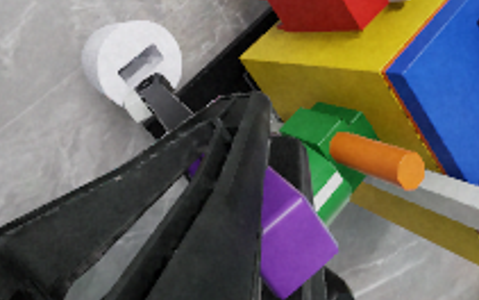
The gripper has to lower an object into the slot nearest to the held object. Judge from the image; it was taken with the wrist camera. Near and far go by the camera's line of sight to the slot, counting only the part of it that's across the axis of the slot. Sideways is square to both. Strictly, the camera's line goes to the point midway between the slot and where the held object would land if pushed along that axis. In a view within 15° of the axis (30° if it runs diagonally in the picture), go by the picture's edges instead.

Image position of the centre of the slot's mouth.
(141, 65)
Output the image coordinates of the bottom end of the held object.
(144, 90)
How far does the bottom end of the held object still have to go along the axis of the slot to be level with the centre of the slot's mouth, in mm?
Hard to tell at this size: probably 0 to 8 mm. A closer look would help.
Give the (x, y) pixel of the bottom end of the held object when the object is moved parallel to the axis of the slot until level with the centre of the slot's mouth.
(143, 90)
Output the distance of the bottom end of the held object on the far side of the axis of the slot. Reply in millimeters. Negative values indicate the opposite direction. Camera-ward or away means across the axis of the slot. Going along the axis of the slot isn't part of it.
5.3
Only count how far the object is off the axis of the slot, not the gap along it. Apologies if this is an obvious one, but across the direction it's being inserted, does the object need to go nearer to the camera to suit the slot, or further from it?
nearer
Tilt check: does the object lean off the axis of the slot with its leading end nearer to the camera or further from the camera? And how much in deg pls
Further, 5.1 deg
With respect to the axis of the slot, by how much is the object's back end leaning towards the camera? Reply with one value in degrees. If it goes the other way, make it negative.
5.1
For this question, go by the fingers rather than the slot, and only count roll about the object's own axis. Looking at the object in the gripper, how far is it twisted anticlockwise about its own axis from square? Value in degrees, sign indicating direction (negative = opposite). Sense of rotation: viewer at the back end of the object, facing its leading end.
-1.4
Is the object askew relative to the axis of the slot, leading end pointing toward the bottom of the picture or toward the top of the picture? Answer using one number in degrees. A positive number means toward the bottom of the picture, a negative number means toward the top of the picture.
-7.5
